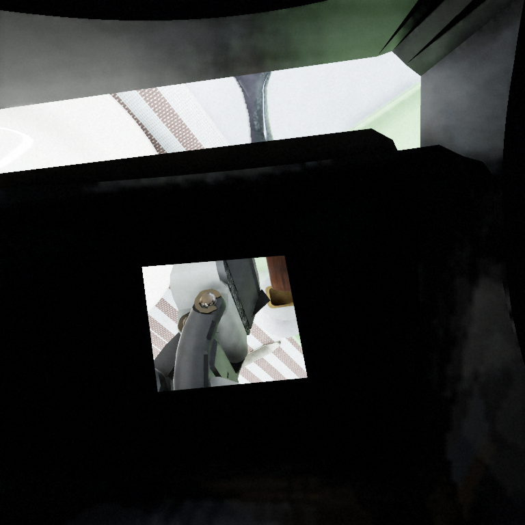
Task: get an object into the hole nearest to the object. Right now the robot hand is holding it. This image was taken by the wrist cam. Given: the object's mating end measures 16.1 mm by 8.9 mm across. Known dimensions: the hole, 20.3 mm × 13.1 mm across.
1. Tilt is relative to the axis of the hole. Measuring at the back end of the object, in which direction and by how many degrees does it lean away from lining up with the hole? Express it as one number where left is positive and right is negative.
+6°

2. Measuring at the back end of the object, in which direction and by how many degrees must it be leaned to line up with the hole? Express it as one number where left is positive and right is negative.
-6°

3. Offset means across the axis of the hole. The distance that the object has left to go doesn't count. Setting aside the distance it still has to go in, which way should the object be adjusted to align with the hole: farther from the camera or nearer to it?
Nearer

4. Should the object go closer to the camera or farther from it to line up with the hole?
Closer

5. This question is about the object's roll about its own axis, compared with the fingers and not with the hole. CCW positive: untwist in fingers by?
+14°

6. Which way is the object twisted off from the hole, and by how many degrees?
Clockwise, 19°
